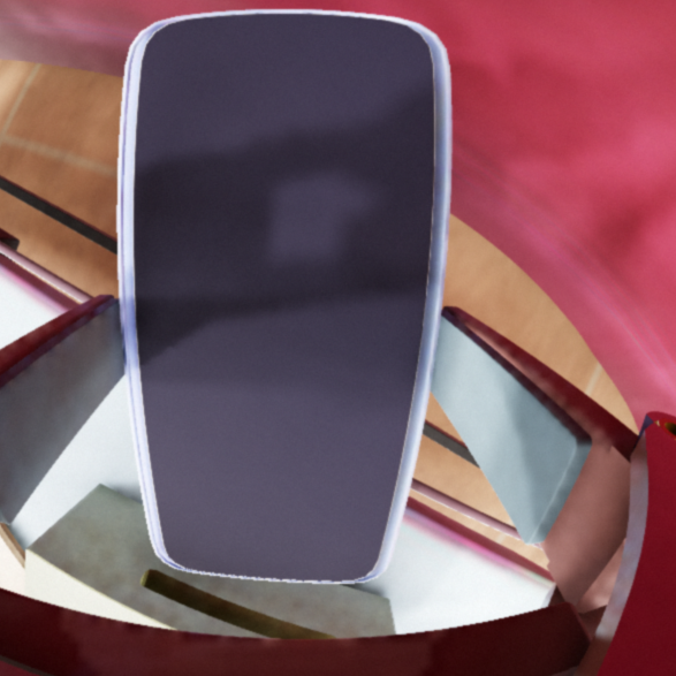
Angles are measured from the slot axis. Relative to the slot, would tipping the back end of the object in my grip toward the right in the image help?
Yes

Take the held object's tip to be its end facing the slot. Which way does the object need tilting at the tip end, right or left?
Left

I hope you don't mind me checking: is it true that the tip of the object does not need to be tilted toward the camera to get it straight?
No

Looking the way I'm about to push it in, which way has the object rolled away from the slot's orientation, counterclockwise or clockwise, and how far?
Counterclockwise, 4°.

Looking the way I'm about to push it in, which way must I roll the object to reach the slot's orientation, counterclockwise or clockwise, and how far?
Clockwise, 4°.
